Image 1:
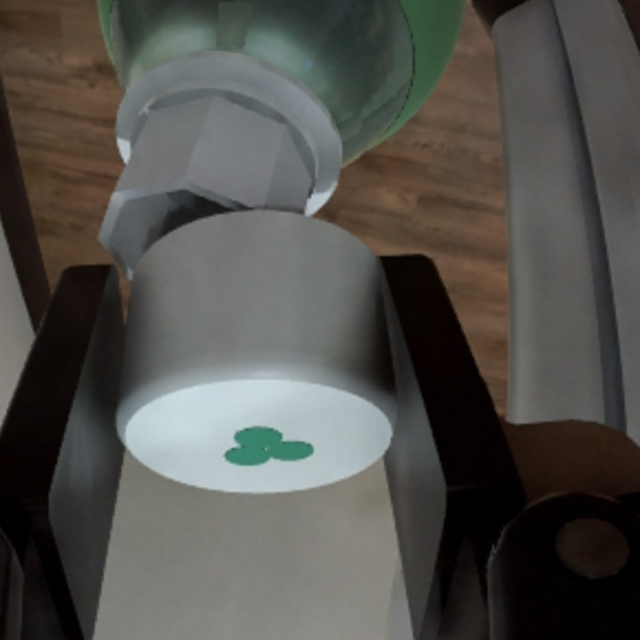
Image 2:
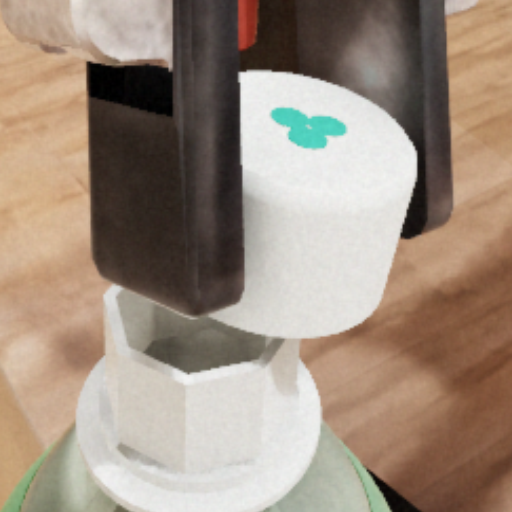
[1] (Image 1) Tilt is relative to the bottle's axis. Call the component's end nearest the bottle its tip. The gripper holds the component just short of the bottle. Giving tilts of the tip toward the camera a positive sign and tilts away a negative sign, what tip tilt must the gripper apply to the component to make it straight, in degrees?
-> +3°
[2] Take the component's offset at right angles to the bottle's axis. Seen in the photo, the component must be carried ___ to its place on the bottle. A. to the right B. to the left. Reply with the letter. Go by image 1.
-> B
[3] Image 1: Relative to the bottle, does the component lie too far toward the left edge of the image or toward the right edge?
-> It lies too far toward the right edge.
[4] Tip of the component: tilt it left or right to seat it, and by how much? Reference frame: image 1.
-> Right by 12°
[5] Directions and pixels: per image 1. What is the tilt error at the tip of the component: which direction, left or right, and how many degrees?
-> Left, 12°
